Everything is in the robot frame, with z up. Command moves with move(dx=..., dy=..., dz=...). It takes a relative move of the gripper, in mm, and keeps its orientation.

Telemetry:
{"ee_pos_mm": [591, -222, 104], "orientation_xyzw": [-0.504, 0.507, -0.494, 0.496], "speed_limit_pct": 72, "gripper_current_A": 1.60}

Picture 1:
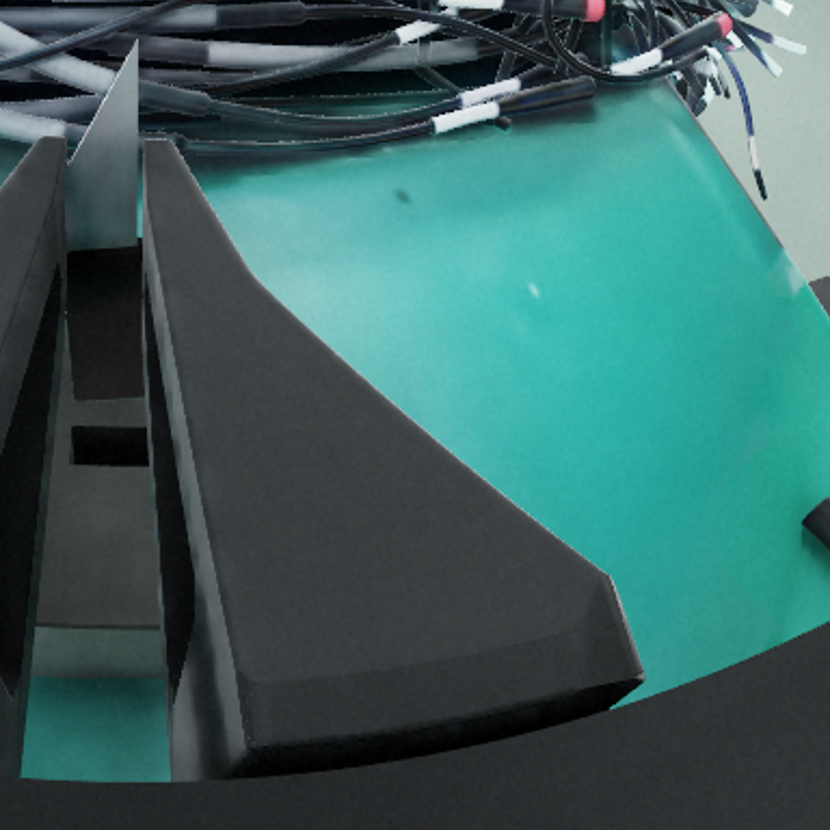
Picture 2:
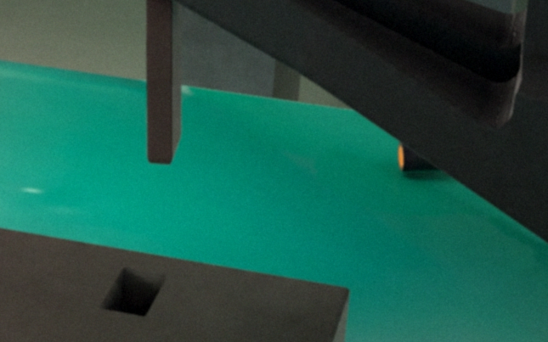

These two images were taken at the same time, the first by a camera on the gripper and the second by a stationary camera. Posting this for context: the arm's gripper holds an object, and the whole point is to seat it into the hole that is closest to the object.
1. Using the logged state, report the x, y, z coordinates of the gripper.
[591, -222, 104]

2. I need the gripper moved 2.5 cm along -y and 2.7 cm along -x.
move(dx=-27, dy=-25, dz=0)

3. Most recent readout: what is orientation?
[-0.504, 0.507, -0.494, 0.496]
